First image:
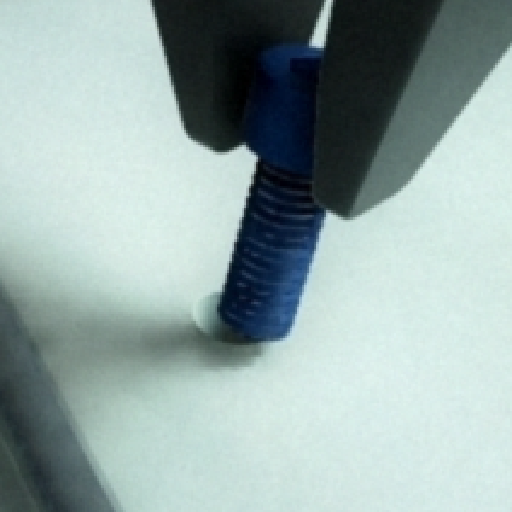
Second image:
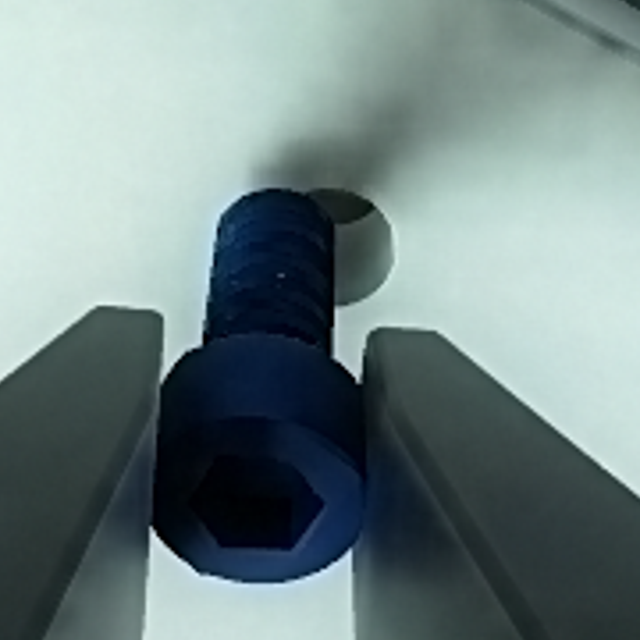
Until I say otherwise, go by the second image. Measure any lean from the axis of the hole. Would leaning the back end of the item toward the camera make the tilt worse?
No

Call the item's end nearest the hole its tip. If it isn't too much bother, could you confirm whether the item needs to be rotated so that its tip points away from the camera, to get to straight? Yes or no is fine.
Yes

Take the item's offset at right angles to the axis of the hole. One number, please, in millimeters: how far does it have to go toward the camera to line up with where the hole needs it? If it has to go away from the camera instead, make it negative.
-2.3 mm

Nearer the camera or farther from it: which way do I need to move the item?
Farther from it.

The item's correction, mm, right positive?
3.7 mm
